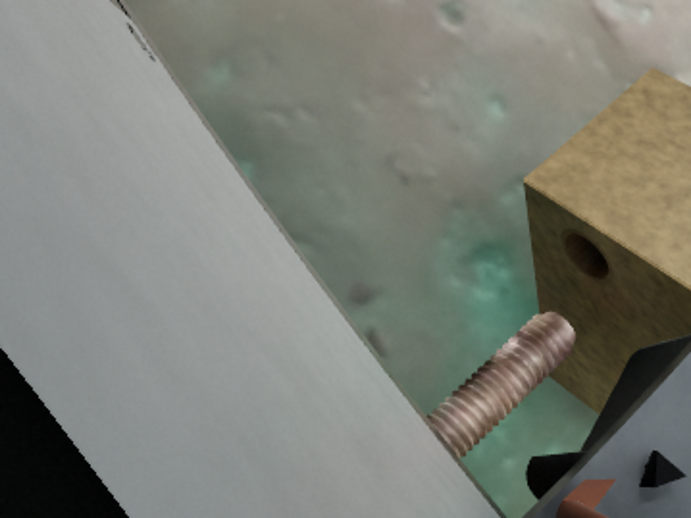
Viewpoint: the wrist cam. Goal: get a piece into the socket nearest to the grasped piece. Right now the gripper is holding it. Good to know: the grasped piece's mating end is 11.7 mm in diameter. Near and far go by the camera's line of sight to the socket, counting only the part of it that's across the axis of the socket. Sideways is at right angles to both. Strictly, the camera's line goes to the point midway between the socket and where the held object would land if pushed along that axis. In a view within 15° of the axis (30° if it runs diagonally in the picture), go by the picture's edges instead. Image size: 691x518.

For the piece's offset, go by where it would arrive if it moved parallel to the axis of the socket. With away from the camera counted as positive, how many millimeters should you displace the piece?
-11.4 mm
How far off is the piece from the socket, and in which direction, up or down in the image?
7.1 mm down
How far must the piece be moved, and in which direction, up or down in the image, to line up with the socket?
7.1 mm up
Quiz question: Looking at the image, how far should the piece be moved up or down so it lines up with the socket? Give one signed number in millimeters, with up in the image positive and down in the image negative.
+7.1 mm
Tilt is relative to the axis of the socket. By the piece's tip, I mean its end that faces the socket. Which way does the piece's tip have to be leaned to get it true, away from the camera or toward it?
Toward
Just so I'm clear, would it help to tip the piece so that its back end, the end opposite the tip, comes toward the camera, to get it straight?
No
